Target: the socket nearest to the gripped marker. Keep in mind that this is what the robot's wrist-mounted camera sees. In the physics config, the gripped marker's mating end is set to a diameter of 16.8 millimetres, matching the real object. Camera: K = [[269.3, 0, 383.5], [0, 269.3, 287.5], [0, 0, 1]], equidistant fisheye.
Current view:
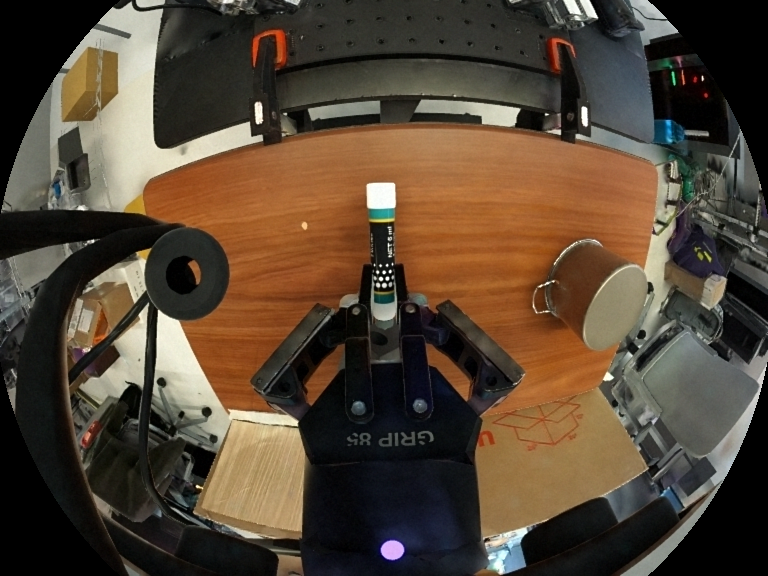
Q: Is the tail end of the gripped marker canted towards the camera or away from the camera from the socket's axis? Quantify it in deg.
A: 1 degree away
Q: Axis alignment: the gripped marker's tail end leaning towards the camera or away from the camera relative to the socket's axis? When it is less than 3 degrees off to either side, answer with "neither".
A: neither
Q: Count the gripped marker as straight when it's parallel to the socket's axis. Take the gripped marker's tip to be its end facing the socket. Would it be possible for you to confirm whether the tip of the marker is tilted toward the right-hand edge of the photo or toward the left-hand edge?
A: It is tilted toward the right-hand edge.
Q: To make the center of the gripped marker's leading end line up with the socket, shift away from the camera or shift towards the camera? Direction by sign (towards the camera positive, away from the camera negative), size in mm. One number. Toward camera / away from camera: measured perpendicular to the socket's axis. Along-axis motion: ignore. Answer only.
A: -11.9
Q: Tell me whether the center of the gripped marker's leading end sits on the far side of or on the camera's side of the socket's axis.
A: camera's side
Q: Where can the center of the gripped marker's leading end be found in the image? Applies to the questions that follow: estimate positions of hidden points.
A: x=384, y=329
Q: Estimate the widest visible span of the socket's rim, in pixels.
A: 22
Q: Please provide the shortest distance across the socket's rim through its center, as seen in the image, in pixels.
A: 12
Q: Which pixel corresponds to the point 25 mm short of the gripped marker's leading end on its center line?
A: x=383, y=298
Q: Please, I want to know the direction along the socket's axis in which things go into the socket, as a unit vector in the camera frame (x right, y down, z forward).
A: [-0.32, 0.86, 0.40]
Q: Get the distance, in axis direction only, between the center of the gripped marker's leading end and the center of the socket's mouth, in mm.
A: 17.9
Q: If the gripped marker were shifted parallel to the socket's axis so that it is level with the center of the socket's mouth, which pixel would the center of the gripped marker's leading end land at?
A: x=377, y=347
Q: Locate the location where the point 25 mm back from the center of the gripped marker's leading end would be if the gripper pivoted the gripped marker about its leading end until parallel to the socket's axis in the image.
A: x=396, y=301
